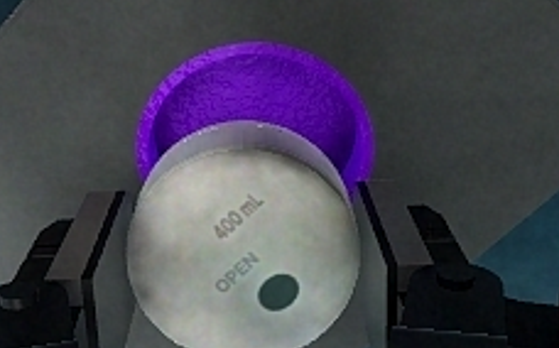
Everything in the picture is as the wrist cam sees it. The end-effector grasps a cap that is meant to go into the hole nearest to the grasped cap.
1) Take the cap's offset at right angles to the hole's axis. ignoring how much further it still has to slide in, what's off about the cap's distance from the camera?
it's too far

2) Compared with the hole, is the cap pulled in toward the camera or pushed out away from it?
Pushed out

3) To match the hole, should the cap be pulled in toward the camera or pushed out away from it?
Pulled in

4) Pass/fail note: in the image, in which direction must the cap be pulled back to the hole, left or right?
Right

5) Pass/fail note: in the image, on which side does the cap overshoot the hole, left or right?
Left

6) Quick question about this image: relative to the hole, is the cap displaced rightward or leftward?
It's displaced leftward.

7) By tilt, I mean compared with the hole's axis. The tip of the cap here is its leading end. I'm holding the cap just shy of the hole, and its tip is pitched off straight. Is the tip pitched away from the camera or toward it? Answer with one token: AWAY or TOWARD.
AWAY

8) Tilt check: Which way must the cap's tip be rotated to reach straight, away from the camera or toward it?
The tip must be rotated 10° toward the camera.

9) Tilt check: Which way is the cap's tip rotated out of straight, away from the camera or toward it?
The tip is rotated 10° away from the camera.
